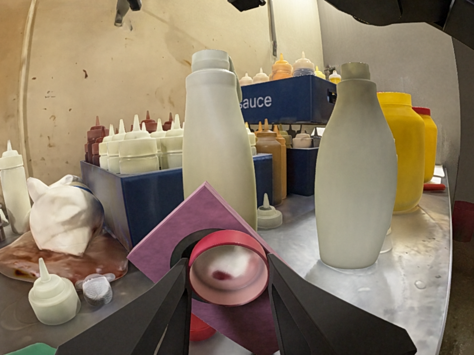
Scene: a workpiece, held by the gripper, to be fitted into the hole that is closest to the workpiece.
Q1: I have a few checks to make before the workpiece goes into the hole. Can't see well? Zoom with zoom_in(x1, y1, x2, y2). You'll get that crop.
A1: zoom_in(120, 165, 310, 355)
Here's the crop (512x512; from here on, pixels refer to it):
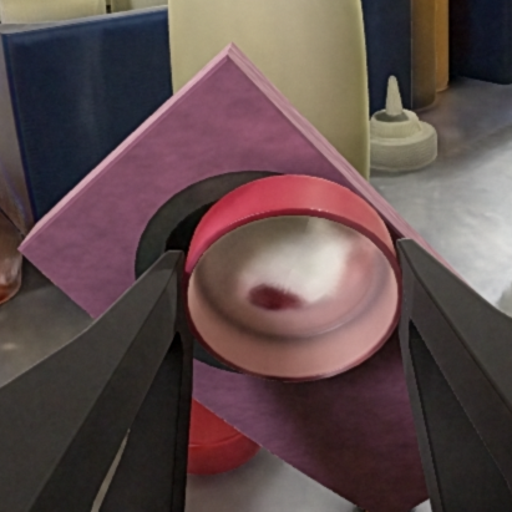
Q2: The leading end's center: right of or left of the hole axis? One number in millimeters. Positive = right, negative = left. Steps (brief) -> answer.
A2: Leading end at [291, 258], hole at [257, 283]
Gap along the axis ≈ 3.4 mm
Pushed straight in, it lands at [291, 250]
Its miss has a component of 32.9 px right
Scale that way ≈ 5.13 px/mm
Offset = 32.9 / 5.13 = 6.4 mm
So: 6.4
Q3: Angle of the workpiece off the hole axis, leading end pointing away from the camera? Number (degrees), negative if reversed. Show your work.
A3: If it were straight, the workpiece would be seen about 31° from end-on
It's seen about 34° from end-on
Its tail end leans 34 - 31 = 3° away from the camera, so its leading end points towards the camera
So: -3
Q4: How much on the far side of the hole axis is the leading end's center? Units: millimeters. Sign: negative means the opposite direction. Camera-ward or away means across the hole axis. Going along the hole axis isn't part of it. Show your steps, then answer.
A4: Leading end at [291, 258], hole at [257, 283]
Gap along the axis ≈ 3.4 mm
Pushed straight in, it lands at [291, 250]
Its miss has a component of 34.4 px towards the camera
Scale that way ≈ 4.28 px/mm
Offset = 34.4 / 4.28 = 8.0 mm
So: -8.0
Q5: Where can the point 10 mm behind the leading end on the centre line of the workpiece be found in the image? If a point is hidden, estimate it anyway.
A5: [292, 290]
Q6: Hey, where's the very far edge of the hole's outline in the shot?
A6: [256, 359]
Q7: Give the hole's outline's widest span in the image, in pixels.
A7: 200 px
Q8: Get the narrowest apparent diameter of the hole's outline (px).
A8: 163 px
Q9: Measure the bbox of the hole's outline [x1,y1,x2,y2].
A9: [158, 193, 357, 359]
